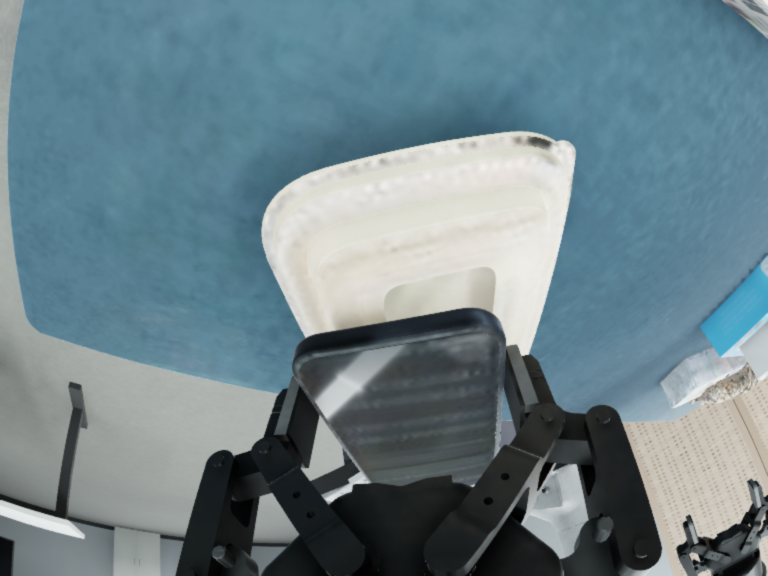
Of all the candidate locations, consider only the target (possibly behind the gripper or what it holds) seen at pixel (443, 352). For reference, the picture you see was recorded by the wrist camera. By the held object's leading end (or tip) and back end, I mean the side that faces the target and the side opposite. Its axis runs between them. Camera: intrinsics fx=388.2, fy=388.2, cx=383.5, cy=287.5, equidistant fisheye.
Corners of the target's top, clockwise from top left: (312, 265), (551, 215), (507, 393), (380, 424)
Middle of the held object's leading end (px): (420, 426)
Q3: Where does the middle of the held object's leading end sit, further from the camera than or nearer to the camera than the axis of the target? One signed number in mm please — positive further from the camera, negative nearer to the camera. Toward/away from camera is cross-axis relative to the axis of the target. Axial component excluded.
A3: 30.2
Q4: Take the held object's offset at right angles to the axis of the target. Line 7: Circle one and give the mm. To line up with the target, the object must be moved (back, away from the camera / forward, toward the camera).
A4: Forward, toward the camera, 30.2 mm
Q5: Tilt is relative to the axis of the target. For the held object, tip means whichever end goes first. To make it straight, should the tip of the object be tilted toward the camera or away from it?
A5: The tip should be tilted 8° toward the camera.
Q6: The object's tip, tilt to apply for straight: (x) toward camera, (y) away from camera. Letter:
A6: x
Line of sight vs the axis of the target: 60 deg
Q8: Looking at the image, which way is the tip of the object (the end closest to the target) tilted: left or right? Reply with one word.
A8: right
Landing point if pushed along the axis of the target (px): (411, 388)
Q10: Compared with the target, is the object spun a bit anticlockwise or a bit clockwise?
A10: anticlockwise
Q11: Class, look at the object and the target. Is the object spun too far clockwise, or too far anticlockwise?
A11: anticlockwise
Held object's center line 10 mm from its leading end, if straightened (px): (423, 443)
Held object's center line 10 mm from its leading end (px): (421, 442)
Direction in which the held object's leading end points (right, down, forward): [-0.02, -0.66, 0.75]
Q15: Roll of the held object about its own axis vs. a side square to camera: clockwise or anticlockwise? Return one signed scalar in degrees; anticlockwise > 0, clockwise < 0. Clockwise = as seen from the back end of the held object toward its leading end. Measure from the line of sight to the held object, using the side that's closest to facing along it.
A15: 5
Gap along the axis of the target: 23.9 mm
